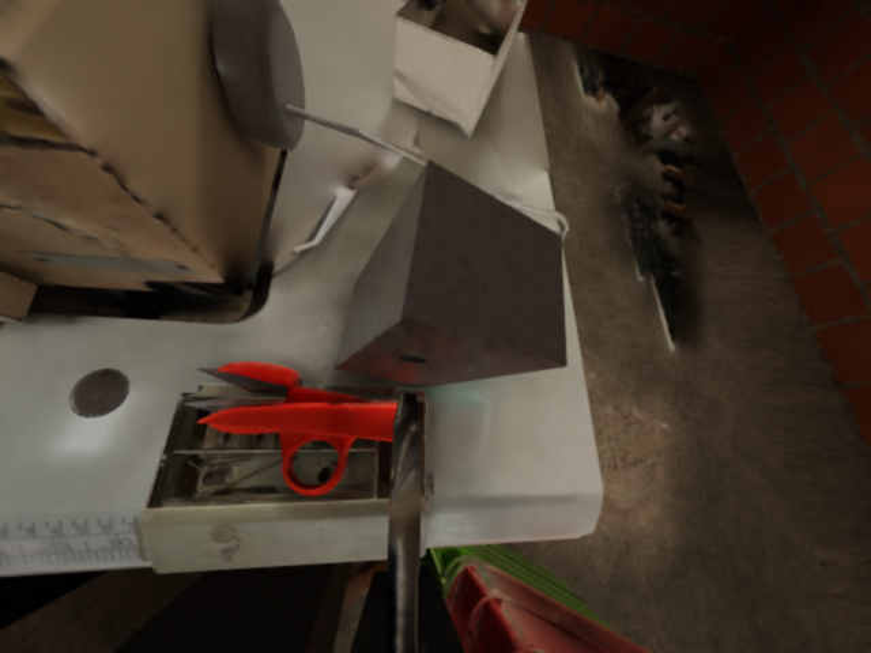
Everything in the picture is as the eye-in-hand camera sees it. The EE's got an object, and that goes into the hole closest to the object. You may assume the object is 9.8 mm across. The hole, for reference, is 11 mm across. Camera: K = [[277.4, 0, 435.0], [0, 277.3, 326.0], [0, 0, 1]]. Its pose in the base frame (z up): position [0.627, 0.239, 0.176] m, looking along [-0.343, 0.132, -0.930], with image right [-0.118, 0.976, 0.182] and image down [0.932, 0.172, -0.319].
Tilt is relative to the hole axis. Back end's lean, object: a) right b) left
a

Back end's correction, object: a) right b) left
b

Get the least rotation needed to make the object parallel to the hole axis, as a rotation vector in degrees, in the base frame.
[0, 1, -7]

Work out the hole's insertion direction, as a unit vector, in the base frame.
[-1.00, 0.00, 0.00]

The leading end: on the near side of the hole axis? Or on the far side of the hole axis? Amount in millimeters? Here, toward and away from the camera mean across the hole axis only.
Unclear from this view: probably between 7.0 mm to the near side and 3.0 mm to the far side. I'd look again from closer, or from another side.

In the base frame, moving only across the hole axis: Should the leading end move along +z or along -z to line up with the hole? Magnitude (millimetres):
Hard to tell from this view: somewhere between 3.0 mm -z and 7.0 mm +z. A closer look or another angle would help.
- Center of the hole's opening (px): (412, 359)
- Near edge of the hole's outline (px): (413, 356)
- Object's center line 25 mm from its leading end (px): (406, 470)
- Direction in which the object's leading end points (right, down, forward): [-0.01, -0.94, 0.34]
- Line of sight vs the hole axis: 77.3 degrees

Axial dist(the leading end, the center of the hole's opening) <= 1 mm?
No
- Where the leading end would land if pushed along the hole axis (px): (413, 358)
